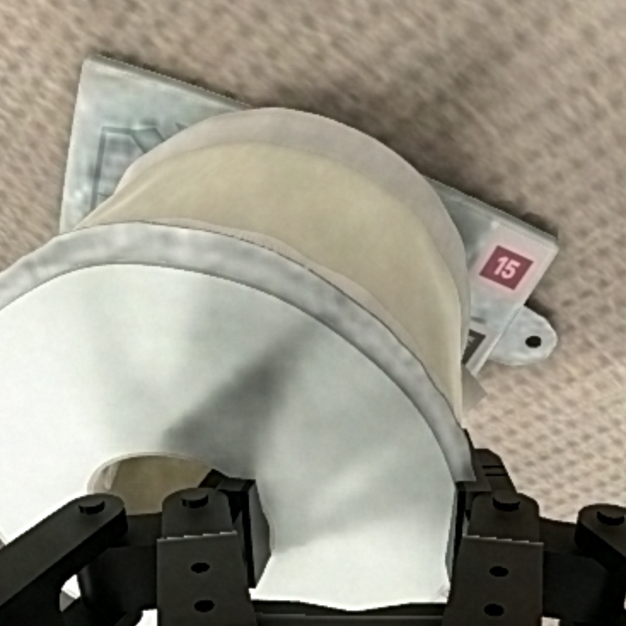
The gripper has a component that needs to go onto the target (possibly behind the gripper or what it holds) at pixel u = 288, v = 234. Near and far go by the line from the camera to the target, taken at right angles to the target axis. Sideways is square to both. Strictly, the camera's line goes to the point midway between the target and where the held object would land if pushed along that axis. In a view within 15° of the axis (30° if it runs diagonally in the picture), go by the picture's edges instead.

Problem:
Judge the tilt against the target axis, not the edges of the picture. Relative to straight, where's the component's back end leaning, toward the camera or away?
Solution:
It's leaning toward the camera.

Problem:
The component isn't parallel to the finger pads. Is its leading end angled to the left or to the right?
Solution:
Right

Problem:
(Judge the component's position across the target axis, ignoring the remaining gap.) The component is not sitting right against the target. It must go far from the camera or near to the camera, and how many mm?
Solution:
Near to the camera, by 12.1 mm.

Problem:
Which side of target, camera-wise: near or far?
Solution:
Far.
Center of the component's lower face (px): (266, 296)
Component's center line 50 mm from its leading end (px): (222, 384)
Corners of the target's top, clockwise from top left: (79, 57), (568, 246), (465, 392), (57, 239)
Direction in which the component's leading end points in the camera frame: [0.11, -0.61, 0.79]
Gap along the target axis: 22.0 mm
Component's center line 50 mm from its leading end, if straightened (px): (223, 401)
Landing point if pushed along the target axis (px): (281, 261)
